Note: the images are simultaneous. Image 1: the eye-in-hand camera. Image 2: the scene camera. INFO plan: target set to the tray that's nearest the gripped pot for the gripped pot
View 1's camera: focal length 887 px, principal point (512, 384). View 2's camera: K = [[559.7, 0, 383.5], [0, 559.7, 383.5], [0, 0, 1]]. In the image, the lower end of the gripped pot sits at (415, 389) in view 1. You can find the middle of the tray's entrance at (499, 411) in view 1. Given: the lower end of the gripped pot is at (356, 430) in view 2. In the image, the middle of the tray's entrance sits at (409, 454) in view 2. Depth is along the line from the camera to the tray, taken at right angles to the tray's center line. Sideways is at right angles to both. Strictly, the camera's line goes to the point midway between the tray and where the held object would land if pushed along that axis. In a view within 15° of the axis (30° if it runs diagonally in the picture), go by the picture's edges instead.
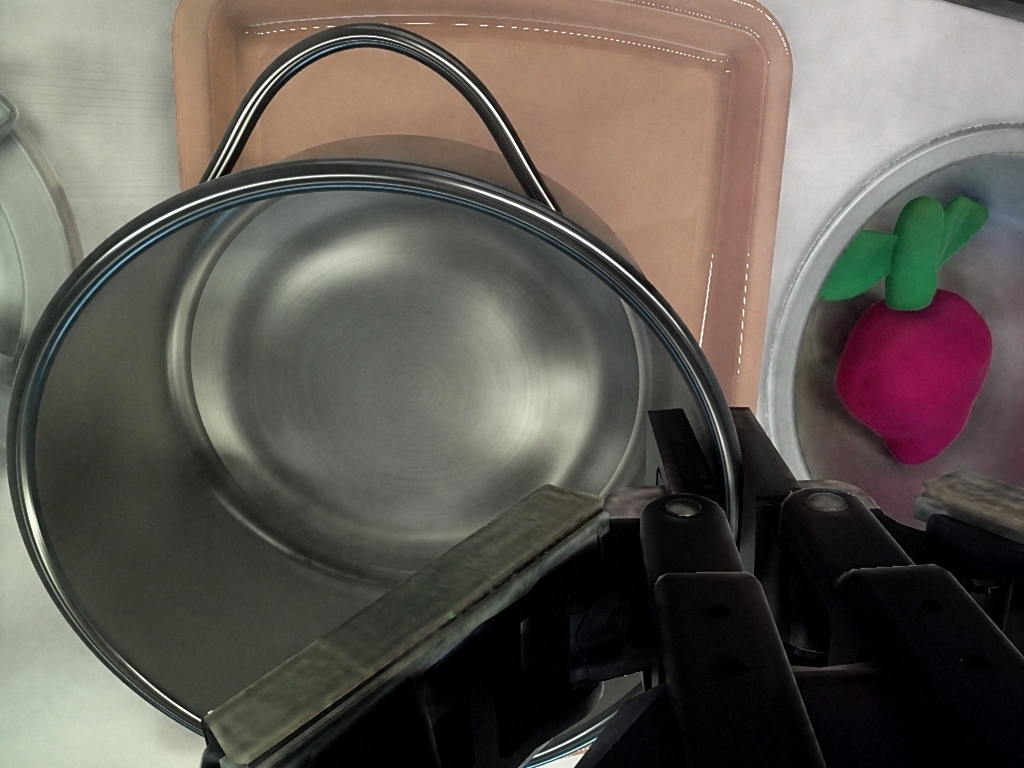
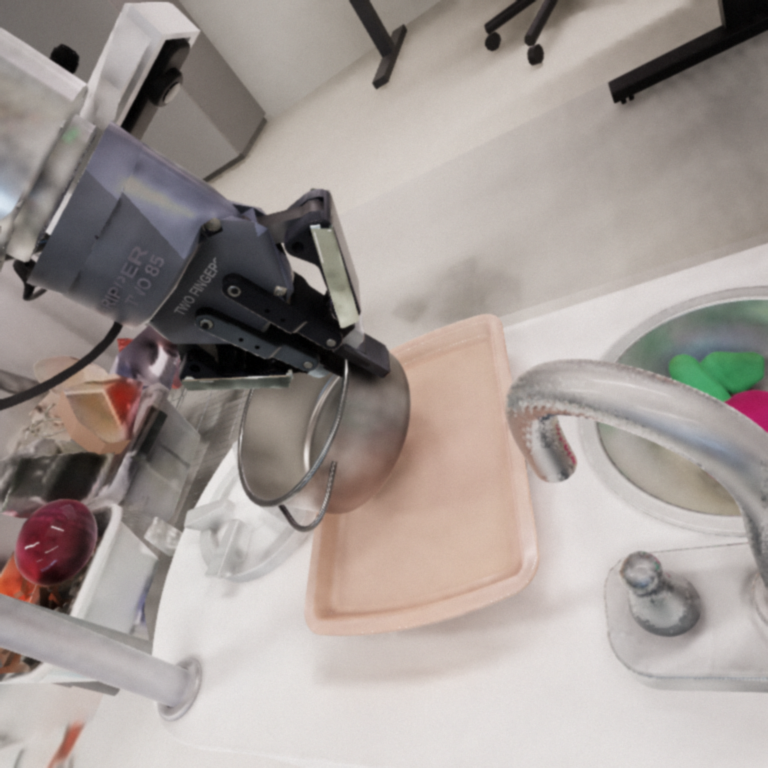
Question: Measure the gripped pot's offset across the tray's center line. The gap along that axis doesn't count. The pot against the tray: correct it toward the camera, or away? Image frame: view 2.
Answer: toward the camera
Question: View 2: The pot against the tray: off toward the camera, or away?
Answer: away
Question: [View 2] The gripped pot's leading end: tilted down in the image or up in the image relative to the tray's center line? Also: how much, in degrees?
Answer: up, 20°
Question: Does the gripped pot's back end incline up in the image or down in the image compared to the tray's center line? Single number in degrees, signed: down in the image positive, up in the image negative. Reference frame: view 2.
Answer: 20
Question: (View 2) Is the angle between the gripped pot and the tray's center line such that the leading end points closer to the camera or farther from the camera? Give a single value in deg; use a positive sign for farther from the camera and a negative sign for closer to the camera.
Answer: -1
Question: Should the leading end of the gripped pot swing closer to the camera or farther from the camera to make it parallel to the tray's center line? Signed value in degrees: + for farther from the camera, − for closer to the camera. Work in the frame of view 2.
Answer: 1
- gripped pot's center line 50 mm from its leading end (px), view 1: (377, 517)
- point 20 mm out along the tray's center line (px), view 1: (519, 435)
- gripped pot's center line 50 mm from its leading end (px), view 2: (293, 408)
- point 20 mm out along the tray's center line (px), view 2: (393, 438)
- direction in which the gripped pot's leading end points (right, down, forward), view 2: [0.75, 0.32, 0.58]
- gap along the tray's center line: 25 mm
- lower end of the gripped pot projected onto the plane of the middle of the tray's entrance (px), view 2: (377, 449)
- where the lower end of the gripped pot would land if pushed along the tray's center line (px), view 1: (399, 362)
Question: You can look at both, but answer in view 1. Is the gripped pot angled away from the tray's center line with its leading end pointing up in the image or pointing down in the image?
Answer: up
